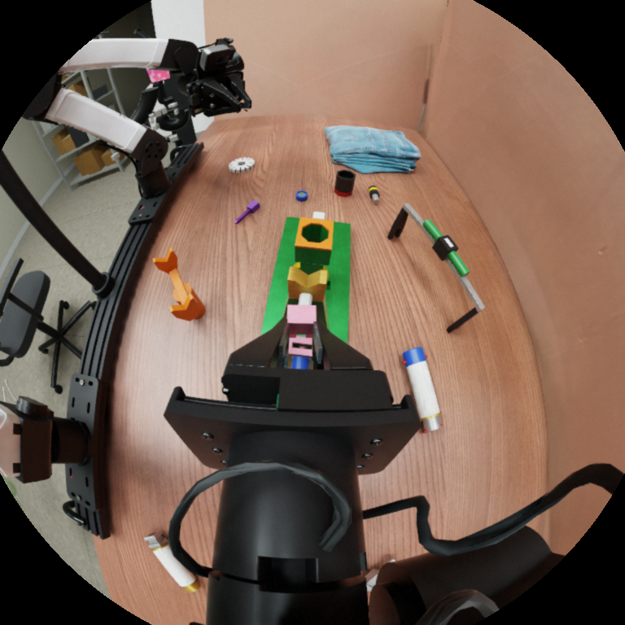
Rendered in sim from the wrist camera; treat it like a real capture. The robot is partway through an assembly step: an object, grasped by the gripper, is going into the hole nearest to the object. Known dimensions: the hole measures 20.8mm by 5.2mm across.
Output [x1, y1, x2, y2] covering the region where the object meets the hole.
[270, 300, 370, 400]
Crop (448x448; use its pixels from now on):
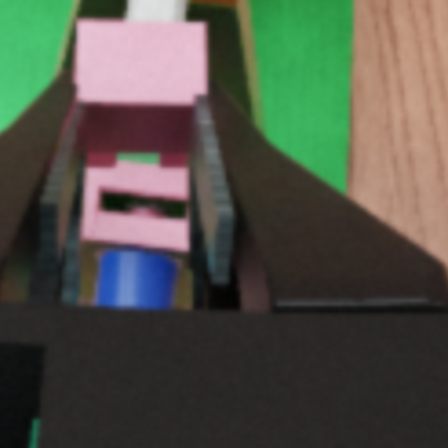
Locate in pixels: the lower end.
(137, 161)
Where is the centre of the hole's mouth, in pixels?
(143, 204)
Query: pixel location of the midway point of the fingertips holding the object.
(139, 105)
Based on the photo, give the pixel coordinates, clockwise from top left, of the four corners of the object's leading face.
(86, 151), (188, 152), (188, 171), (86, 170)
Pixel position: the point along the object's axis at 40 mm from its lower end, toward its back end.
(140, 74)
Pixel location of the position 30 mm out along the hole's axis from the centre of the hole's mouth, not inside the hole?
(145, 160)
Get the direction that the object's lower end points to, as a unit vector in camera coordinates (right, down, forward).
[-0.06, 0.43, 0.90]
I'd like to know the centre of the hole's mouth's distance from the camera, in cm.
25.5 cm
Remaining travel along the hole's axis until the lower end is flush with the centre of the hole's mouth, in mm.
Unclear from this far: roughly 36 to 62 mm. A closer look would help.
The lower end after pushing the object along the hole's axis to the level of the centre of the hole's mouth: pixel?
(135, 231)
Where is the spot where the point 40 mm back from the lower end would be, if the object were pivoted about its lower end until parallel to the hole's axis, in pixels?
(139, 75)
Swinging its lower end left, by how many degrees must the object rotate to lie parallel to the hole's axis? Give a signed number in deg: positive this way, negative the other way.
0
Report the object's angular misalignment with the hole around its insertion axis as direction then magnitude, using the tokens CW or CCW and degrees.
CCW 6
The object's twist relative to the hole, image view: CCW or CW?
CCW
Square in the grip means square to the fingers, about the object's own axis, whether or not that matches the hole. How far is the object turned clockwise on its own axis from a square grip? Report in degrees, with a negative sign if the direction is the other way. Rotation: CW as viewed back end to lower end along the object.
-1
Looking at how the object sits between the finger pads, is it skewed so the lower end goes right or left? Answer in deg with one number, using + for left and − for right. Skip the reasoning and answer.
0
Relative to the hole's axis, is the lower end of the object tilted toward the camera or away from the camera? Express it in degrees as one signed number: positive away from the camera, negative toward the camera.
0
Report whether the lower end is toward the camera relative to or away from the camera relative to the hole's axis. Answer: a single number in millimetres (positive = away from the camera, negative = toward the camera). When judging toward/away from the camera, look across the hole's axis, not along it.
-7
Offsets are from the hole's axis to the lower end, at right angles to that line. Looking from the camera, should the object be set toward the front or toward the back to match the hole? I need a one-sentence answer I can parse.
It should be set toward the back.
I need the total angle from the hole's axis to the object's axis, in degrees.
0 degrees
